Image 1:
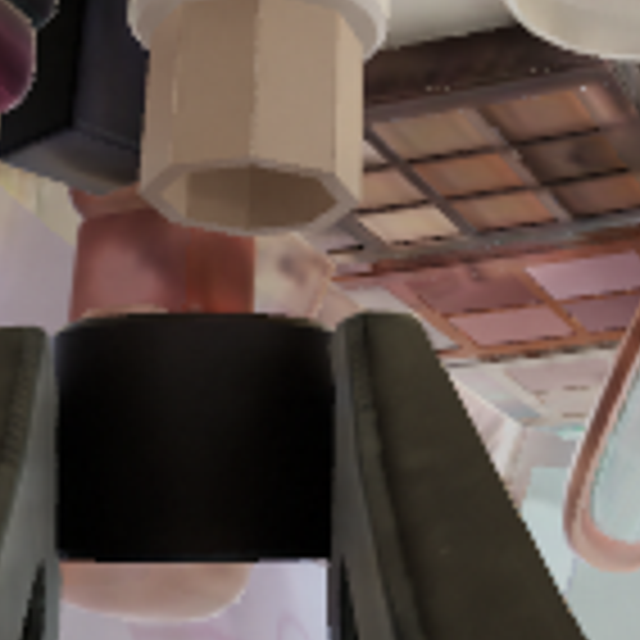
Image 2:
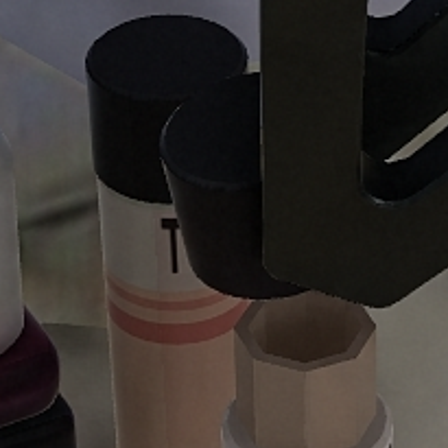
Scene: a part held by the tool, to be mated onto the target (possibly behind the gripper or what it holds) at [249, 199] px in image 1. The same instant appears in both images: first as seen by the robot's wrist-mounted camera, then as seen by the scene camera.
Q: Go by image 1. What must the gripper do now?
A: Swing the part's back end 4 deg left and 9 deg to the near side, pivoting on its leading end. Shift the part 3 mm right and 3 mm to the near side. Then slide it straight on.
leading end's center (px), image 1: [194, 330]
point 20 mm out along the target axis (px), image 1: [233, 481]
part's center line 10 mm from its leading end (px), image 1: [195, 474]
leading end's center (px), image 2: [279, 242]
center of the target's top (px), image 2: [305, 326]
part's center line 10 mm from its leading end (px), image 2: [262, 170]
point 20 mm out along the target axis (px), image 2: [302, 174]
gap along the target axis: 9 mm
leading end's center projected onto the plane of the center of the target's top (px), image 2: [281, 308]
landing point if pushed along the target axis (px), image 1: [203, 210]
